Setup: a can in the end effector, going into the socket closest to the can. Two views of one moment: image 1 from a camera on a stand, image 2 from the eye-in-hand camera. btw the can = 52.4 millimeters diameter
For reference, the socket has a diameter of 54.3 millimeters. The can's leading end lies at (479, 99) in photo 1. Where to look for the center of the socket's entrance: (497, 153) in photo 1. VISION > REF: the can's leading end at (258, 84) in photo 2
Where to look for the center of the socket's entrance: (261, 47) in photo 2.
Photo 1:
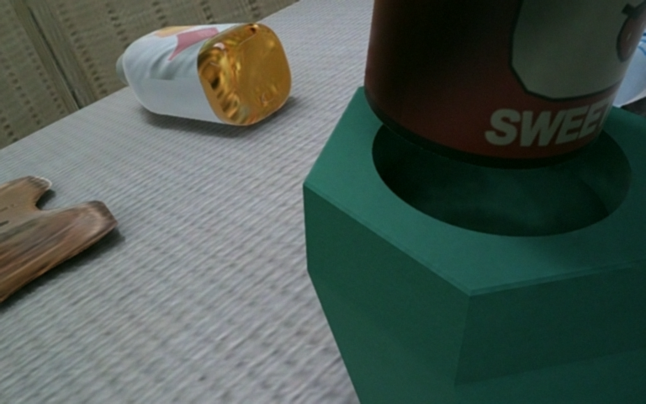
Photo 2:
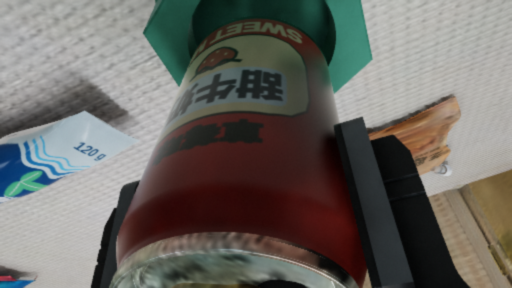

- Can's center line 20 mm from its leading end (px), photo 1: (502, 14)
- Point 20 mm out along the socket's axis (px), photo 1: (512, 69)
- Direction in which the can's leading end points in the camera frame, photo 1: [-0.07, 0.76, 0.65]
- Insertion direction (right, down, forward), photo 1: [0.02, 0.78, 0.63]
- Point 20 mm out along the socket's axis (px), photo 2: (264, 77)
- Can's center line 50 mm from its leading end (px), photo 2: (249, 179)
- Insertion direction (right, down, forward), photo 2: [-0.02, -0.69, 0.72]
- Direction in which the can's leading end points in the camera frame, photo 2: [0.06, -0.64, 0.76]
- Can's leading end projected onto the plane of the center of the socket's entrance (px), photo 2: (258, 74)
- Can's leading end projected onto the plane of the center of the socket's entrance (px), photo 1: (475, 126)
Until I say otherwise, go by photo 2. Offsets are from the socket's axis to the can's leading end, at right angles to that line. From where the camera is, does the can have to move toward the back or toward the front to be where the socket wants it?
front
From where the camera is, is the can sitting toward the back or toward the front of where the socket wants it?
back
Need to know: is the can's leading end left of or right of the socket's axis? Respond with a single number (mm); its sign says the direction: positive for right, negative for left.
-2
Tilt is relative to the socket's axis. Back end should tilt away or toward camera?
away
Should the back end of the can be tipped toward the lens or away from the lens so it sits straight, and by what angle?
Away from the lens, 4°
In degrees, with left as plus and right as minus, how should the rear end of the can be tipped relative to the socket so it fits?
-4°
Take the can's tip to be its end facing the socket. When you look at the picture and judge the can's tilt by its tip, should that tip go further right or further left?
The tip should go further left.
